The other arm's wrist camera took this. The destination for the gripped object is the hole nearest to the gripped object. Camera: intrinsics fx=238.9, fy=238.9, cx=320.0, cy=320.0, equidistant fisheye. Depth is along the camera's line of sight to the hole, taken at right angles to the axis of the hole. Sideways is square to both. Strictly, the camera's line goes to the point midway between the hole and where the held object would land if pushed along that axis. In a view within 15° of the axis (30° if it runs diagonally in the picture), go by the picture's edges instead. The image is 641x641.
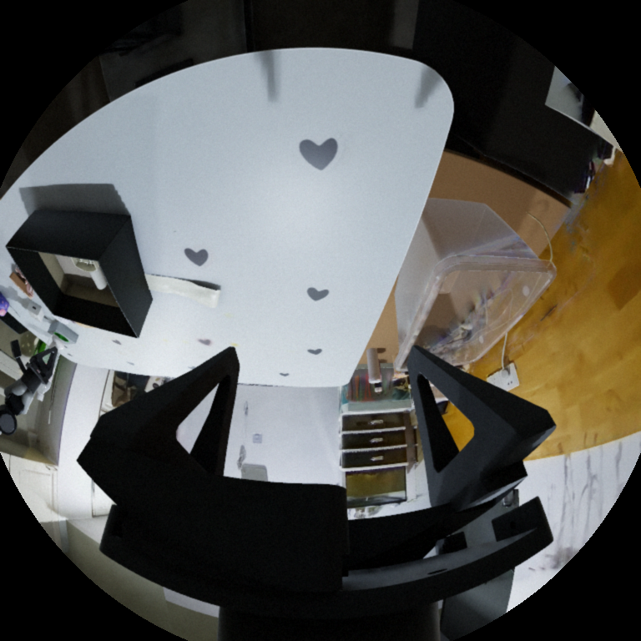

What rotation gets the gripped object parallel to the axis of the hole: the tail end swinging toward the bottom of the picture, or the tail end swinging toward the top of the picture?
Down
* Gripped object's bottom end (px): (58, 341)
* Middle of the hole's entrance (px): (61, 337)
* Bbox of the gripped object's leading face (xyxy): [53, 334, 64, 347]
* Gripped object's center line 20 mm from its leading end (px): (55, 346)
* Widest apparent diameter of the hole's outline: 16 px
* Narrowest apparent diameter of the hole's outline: 4 px
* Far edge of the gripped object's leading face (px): (57, 343)
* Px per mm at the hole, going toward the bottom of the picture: 0.3
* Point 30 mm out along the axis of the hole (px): (57, 346)
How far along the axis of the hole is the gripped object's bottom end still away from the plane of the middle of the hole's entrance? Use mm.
Can't tell exactly from this far: about 0 to 27 mm. A closer look would settle it.
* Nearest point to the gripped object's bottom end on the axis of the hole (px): (59, 341)
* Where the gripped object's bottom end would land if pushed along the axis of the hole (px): (60, 336)
